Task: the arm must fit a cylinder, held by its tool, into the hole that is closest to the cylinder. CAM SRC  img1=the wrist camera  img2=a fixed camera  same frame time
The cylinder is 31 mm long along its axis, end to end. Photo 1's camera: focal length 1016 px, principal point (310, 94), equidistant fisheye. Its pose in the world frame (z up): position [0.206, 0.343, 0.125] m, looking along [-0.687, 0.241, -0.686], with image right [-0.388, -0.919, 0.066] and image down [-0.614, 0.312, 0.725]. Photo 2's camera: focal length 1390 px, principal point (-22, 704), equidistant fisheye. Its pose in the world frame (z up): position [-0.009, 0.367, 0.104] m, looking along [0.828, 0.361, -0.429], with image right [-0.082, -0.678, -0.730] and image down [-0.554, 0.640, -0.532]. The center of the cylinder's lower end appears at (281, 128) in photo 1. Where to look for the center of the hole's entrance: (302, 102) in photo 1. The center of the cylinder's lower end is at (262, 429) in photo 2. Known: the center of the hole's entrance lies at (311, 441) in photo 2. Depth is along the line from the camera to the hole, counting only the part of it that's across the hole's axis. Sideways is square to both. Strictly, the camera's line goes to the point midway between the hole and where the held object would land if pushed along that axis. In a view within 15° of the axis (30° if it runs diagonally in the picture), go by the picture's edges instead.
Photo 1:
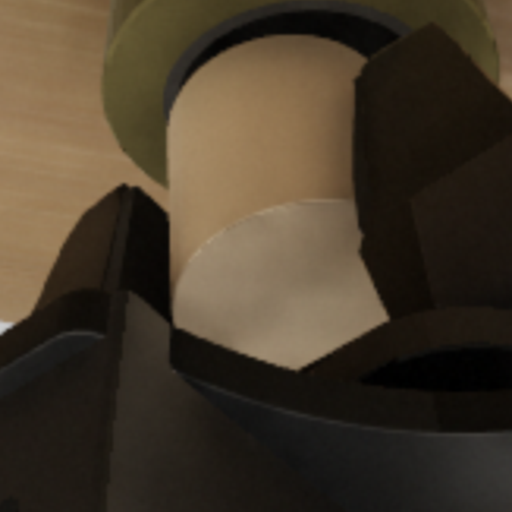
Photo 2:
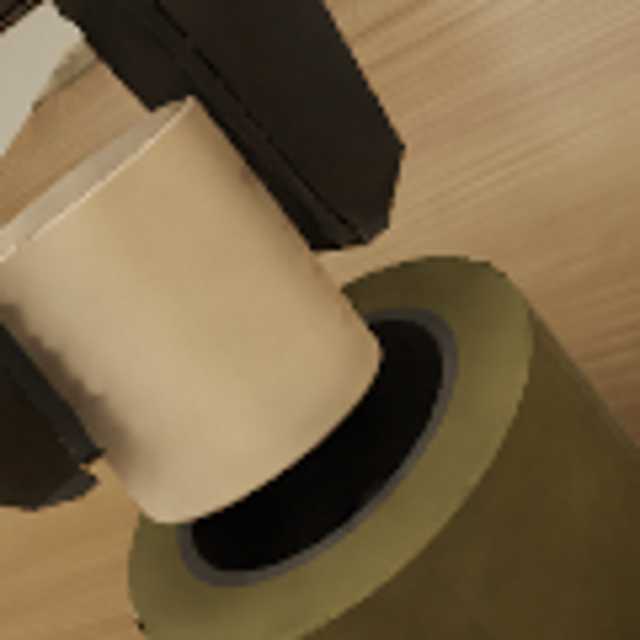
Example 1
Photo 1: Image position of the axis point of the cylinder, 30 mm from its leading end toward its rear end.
(308, 300)
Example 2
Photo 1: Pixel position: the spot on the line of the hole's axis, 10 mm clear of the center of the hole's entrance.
(307, 162)
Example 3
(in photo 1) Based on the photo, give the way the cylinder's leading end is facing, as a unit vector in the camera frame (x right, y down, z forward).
[-0.12, -0.57, 0.82]
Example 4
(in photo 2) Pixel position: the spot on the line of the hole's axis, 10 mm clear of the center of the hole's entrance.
(247, 377)
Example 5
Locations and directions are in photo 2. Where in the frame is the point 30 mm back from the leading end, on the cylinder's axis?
(75, 194)
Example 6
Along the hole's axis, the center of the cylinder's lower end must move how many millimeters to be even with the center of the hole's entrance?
4 mm
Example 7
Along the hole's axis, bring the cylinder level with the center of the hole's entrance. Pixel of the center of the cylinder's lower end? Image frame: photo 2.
(289, 454)
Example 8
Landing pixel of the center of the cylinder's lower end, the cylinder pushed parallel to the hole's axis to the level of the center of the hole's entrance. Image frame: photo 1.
(280, 104)
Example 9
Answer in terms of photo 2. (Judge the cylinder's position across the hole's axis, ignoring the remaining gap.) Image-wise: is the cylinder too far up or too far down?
Too far down
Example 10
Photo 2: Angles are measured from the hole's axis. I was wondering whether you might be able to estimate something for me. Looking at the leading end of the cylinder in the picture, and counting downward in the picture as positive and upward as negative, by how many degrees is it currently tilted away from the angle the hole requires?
+8.0°
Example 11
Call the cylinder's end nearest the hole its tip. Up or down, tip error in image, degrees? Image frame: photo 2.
Down 8.0°
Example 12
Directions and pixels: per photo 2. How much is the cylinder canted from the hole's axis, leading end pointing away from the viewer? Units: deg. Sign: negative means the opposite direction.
-9.0
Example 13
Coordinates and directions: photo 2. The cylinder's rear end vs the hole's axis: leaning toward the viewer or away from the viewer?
Away
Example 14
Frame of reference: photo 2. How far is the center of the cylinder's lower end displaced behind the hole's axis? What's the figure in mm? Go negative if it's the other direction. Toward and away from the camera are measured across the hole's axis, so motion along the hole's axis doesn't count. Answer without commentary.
+1
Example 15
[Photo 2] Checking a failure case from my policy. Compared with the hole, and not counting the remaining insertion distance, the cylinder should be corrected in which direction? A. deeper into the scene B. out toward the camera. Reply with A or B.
B
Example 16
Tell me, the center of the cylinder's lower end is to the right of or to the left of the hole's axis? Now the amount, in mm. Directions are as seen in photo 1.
Left, 3 mm
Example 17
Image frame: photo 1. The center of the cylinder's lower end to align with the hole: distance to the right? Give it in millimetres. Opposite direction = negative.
+3
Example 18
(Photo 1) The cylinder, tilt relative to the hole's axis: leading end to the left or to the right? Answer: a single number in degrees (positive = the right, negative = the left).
-3.3
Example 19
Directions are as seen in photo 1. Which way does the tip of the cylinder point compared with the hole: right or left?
Left
